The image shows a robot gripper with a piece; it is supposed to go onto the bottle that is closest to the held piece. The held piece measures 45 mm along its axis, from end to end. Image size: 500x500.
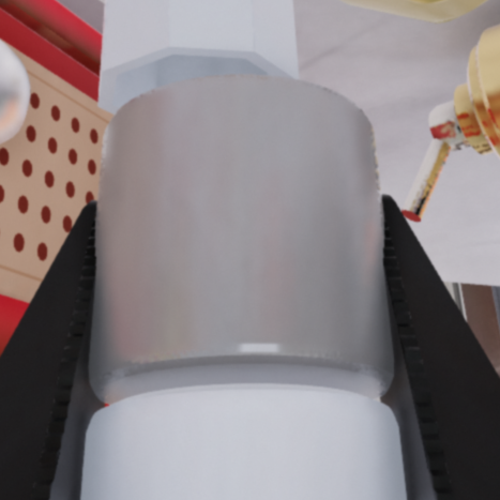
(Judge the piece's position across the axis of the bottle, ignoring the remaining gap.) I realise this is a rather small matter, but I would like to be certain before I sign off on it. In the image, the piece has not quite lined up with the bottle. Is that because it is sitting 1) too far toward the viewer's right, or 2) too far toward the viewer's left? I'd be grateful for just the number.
1
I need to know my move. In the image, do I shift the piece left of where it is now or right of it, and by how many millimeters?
Left of it, 4 mm
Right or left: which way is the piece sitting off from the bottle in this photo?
right
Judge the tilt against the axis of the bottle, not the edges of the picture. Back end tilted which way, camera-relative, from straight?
Toward the camera.
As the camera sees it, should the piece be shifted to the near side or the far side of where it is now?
the far side
